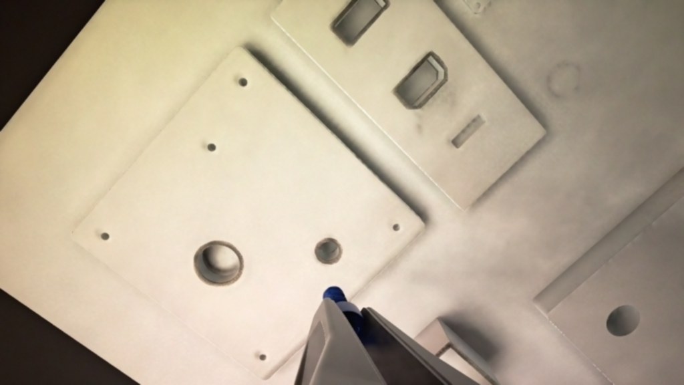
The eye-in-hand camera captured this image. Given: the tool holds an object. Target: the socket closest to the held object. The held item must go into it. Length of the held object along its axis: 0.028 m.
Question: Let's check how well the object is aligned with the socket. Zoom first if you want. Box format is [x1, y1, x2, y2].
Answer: [260, 210, 360, 310]
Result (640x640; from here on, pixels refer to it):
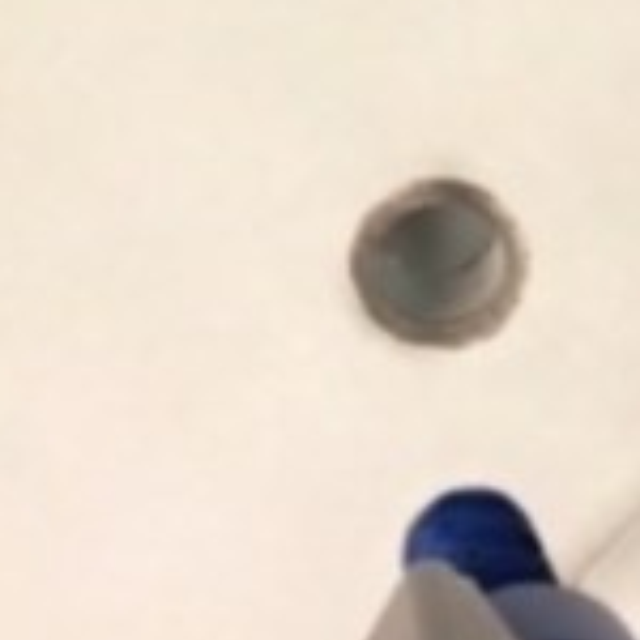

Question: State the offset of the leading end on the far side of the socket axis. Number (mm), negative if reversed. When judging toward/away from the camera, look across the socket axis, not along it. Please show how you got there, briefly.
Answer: Leading end at [467, 548], socket at [439, 264]
Gap along the axis ≈ 31.7 mm
Pushed straight in, it lands at [447, 324]
Its miss has a component of 60.1 px away from the camera
Scale that way ≈ 13.08 px/mm
Offset = 60.1 / 13.08 = 4.6 mm
=> 4.6
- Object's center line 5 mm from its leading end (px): [480, 581]
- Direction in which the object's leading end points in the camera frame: [-0.17, -0.12, 0.98]
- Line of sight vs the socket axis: 23 degrees
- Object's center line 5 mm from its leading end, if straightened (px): [471, 592]
